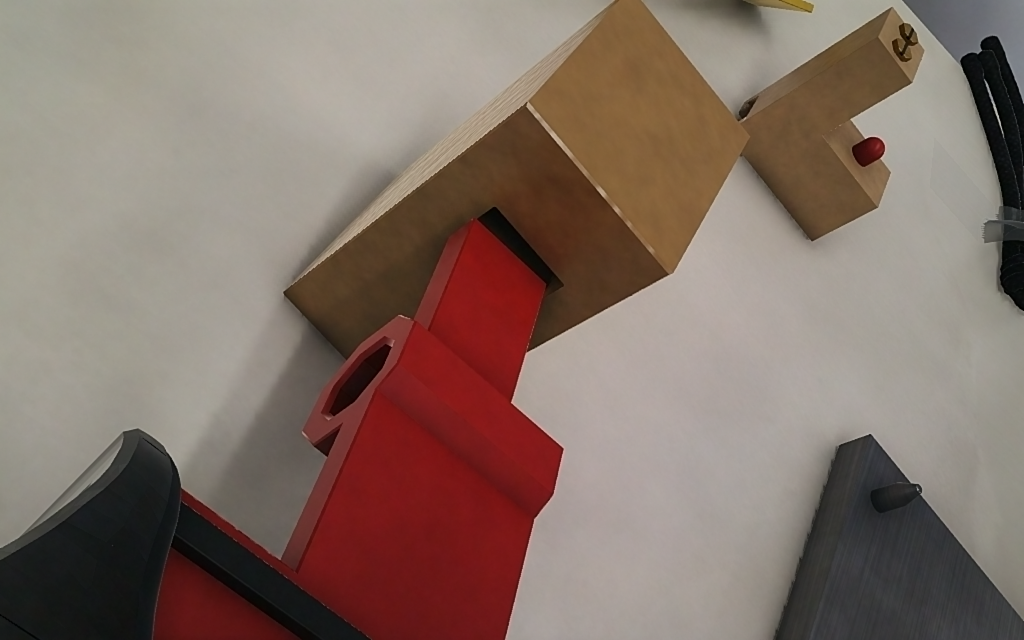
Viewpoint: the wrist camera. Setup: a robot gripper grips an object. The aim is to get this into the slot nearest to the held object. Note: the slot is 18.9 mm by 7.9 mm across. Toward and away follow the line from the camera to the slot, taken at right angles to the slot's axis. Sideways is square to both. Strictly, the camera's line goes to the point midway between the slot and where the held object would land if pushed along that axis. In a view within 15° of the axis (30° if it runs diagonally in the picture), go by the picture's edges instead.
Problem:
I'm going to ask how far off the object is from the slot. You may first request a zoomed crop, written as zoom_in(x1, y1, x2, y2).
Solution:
zoom_in(210, 40, 680, 510)
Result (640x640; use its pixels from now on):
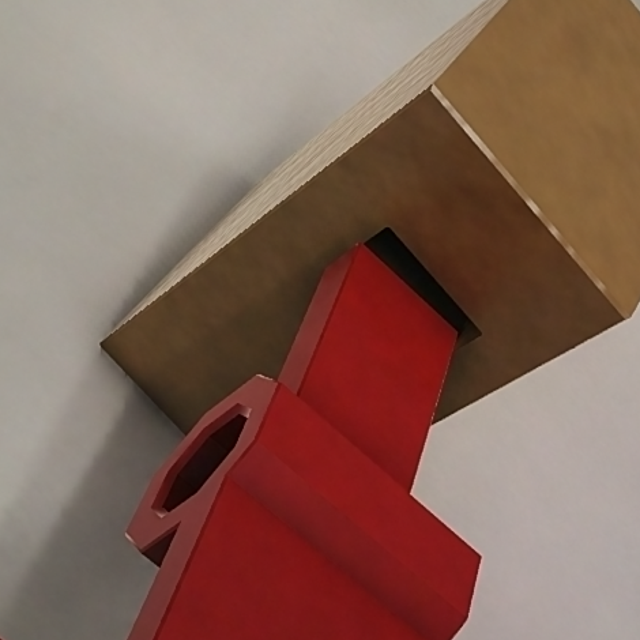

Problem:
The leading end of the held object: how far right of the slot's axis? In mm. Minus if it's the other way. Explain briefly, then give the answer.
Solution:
Leading end at [392, 300], slot at [416, 293]
Gap along the axis ≈ 3.5 mm
Pushed straight in, it lands at [403, 286]
Its miss has a component of 14.8 px left
Scale that way ≈ 7.65 px/mm
Offset = 14.8 / 7.65 = 1.9 mm
So: -1.9

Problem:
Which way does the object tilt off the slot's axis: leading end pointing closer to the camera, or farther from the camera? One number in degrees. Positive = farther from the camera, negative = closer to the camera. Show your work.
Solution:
If it were straight, the object would be seen about 43° from end-on
It's seen about 37° from end-on
Its back end leans 43 - 37 = 6° closer to the camera, so its leading end points farther from the camera
So: 6

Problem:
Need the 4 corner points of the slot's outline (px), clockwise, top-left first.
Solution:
[350, 252], [388, 225], [483, 334], [443, 357]

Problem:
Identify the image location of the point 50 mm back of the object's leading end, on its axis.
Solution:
[293, 574]

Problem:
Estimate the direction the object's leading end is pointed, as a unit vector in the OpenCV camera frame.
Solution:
[0.20, -0.61, 0.77]

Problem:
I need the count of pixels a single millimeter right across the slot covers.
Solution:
7.7

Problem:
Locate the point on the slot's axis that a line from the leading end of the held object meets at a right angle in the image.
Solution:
[405, 307]

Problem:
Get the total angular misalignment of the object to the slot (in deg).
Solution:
13°
